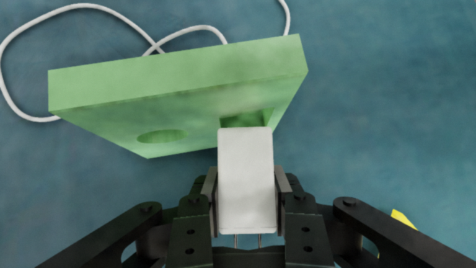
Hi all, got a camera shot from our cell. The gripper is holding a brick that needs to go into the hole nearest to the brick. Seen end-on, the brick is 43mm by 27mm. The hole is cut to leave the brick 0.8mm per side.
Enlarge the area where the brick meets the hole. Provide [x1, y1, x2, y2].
[130, 38, 360, 268]
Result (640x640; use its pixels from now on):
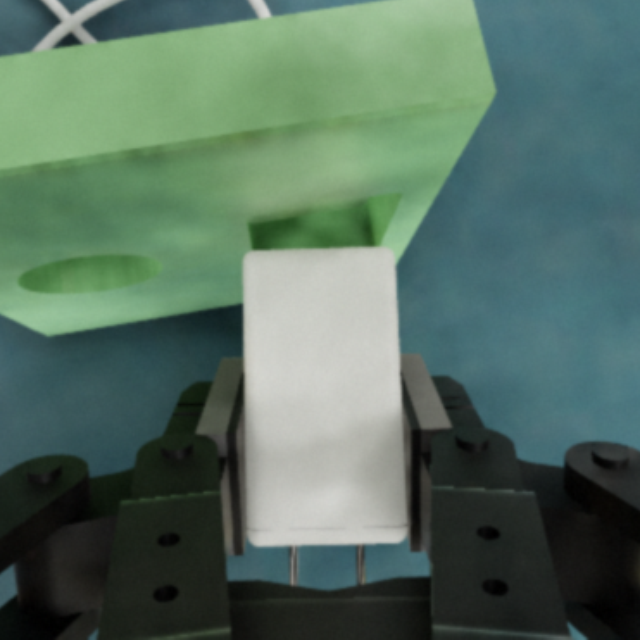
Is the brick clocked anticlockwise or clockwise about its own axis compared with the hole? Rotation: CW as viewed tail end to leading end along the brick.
Anticlockwise
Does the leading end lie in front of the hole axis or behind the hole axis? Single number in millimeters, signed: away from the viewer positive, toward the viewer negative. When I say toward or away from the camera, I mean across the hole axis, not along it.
-1.9
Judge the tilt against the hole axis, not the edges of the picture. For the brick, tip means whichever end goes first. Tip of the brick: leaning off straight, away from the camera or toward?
Toward
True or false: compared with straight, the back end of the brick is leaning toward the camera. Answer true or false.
false
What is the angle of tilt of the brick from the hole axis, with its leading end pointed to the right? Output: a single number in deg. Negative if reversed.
+9
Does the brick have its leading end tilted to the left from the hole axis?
No
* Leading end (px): [318, 265]
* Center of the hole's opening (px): [320, 238]
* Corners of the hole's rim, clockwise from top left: [245, 216], [404, 191], [375, 254], [256, 274]
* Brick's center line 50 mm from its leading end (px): [325, 521]
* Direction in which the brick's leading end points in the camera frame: [-0.03, -0.99, 0.15]
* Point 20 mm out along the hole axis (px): [338, 332]
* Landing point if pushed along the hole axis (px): [312, 237]
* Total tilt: 10°
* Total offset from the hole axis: 2.4 mm
